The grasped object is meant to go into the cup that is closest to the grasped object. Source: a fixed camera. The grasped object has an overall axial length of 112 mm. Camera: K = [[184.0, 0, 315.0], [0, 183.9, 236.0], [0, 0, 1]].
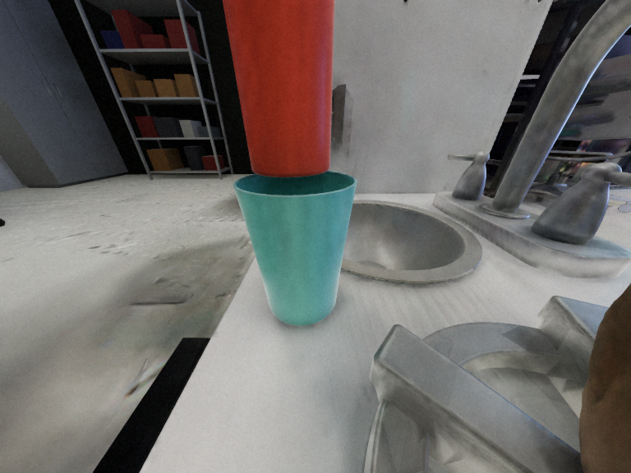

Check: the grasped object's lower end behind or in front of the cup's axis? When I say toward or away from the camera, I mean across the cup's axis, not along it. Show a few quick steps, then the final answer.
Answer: Leading end at (291, 170), cup at (296, 178)
Gap along the axis ≈ 1.7 mm
Pushed straight in, it lands at (292, 174)
Its miss has a component of 4.4 px away from the viewer
Scale that way ≈ 0.45 px/mm
Offset = 4.4 / 0.45 = 9.8 mm
Answer: Behind

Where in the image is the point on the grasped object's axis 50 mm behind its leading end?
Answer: (280, 7)

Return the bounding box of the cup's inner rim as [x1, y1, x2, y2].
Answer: [235, 169, 354, 194]

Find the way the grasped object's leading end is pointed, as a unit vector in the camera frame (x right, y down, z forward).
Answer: [0.01, 0.88, 0.48]

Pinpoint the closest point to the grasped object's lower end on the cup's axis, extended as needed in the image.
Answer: (296, 174)

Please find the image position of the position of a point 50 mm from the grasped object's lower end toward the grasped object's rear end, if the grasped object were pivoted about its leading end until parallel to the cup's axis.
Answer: (281, 7)
